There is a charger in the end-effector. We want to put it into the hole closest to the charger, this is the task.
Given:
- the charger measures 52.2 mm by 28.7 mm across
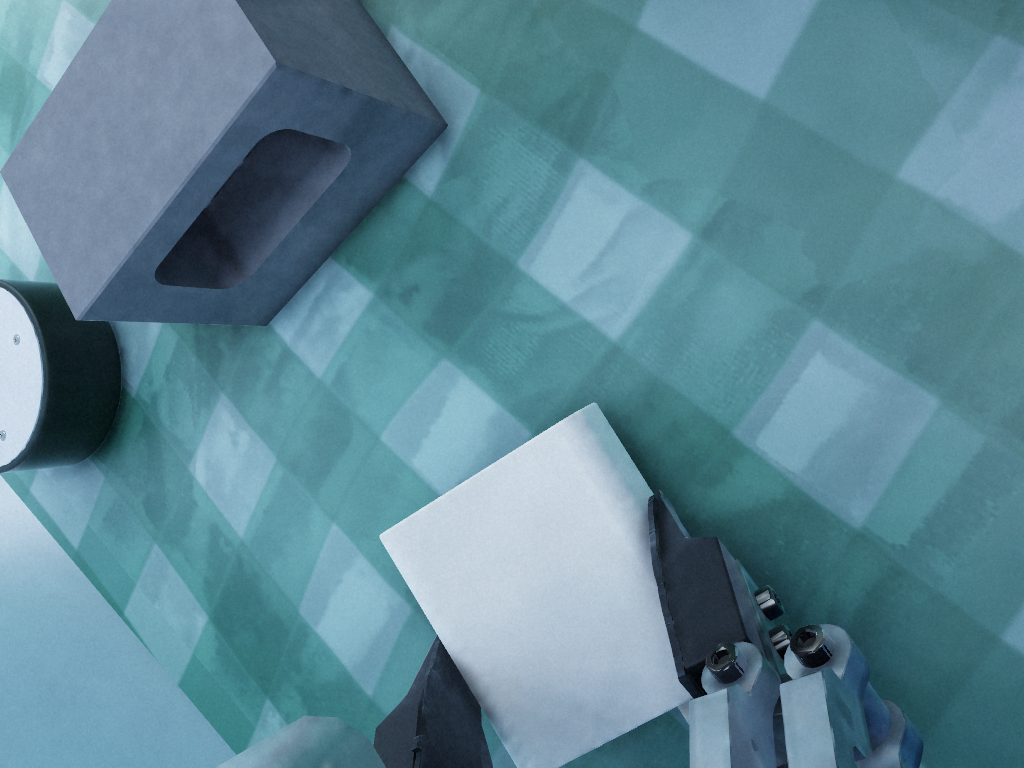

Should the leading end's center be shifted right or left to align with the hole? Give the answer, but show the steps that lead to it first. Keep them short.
Leading end at (488, 467), hole at (253, 215)
Gap along the axis ≈ 83.7 mm
Pushed straight in, it lands at (307, 183)
Its miss has a component of 62.8 px right
Scale that way ≈ 4.16 px/mm
Offset = 62.8 / 4.16 = 15.1 mm
Answer: Left
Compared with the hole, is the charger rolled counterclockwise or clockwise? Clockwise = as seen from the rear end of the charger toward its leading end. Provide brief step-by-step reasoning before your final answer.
Across its leading end, its midline runs from (394, 526) to (587, 404)
Matched to the hole, that would run from (404, 520) to (581, 408)
So it's rolled about 11° clockwise
Answer: Clockwise
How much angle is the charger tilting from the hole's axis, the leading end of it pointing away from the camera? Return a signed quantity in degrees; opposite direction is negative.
-12
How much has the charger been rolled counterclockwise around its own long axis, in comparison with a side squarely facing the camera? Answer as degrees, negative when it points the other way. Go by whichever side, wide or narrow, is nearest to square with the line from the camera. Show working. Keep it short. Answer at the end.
Across its leading end, its midline runs from (394, 526) to (587, 404)
Square to the camera, that would run from (384, 531) to (589, 404)
So it's rolled about 19° counterclockwise
Answer: 19
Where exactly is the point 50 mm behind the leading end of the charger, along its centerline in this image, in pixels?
(611, 667)
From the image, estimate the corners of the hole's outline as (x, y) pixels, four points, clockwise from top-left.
(272, 123), (361, 149), (238, 290), (143, 283)
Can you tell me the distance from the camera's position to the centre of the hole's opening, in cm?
24.0 cm
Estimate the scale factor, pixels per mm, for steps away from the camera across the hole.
2.4
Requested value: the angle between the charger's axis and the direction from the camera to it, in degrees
89°
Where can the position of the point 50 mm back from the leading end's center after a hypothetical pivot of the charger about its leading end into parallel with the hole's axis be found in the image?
(617, 671)
